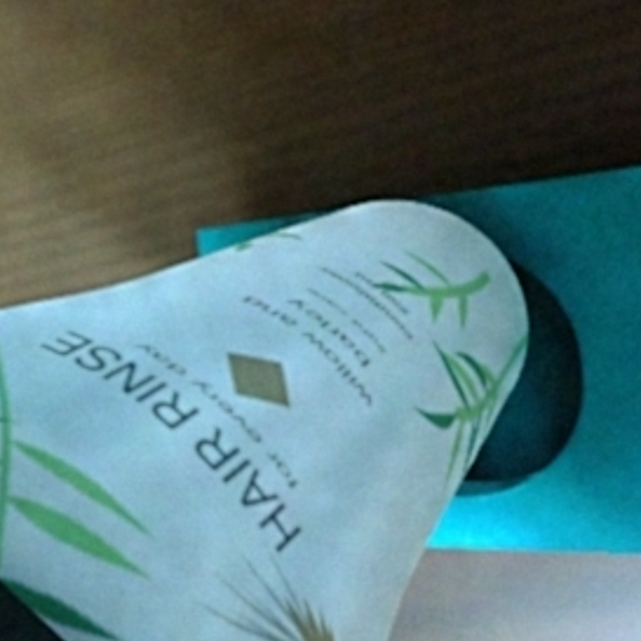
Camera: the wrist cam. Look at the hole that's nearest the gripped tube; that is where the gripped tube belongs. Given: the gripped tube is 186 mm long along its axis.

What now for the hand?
Tilt the gripped tube's rear end 11 degrees toward the top of the picture, pivoting on its leading end. Move the gripped tube 7.1 mm to the right and 9.3 mm toward the bottom of the picture. Then push it straight in.
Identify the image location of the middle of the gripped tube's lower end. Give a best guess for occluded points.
[393, 324]
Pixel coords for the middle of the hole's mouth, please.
[440, 371]
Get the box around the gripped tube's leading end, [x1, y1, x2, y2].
[275, 201, 528, 442]
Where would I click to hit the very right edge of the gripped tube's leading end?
[530, 326]
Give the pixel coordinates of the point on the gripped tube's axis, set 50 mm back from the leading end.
[303, 389]
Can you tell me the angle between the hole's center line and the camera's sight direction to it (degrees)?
13 degrees
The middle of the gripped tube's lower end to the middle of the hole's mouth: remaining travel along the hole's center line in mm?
Unclear when looking along the axis: about 0 to 22 mm. A look from the side would settle it.
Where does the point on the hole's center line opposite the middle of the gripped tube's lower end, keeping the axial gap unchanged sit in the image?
[430, 373]
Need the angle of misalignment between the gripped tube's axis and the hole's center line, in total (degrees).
11 degrees
